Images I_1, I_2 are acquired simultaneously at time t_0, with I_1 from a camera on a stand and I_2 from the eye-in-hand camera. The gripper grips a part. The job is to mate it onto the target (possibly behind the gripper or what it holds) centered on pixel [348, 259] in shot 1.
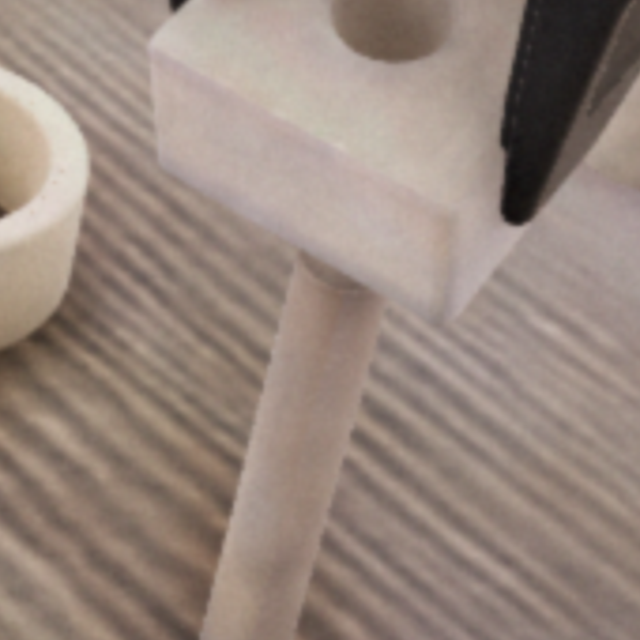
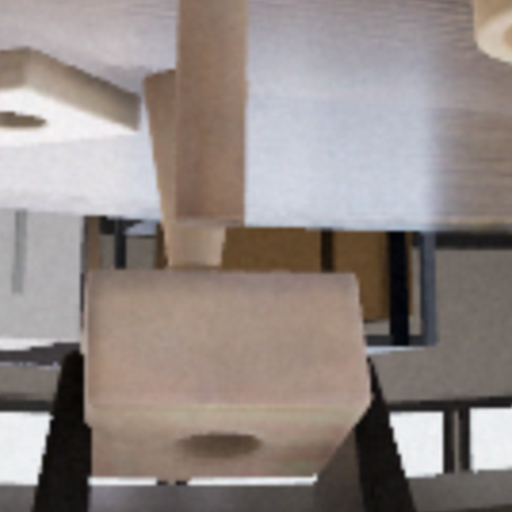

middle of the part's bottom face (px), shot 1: [389, 135]
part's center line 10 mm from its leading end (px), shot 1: [390, 59]
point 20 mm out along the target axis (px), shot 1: [397, 69]
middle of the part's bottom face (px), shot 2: [210, 322]
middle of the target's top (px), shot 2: [209, 224]
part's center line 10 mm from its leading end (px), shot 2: [214, 400]
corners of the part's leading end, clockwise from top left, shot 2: [86, 266], [361, 269], [310, 365], [79, 364]
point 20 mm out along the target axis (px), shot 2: [208, 394]
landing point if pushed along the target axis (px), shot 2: [210, 228]
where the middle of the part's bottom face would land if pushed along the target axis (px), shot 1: [361, 240]
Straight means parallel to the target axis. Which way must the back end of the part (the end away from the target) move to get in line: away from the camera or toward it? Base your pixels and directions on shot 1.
Away from the camera
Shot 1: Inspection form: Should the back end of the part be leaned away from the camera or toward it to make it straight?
The back end should be leaned 19° away from the camera.
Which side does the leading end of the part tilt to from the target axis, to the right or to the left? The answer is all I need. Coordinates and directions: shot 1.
right
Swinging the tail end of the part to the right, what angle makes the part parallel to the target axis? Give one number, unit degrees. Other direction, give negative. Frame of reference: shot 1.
9
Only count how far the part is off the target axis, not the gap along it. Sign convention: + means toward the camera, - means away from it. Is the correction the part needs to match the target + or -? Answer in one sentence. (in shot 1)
The correction is +.
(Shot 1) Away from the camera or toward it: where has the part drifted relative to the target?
Away from it
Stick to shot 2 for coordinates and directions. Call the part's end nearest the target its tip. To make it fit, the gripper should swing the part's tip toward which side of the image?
Right
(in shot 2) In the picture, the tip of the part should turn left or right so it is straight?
right
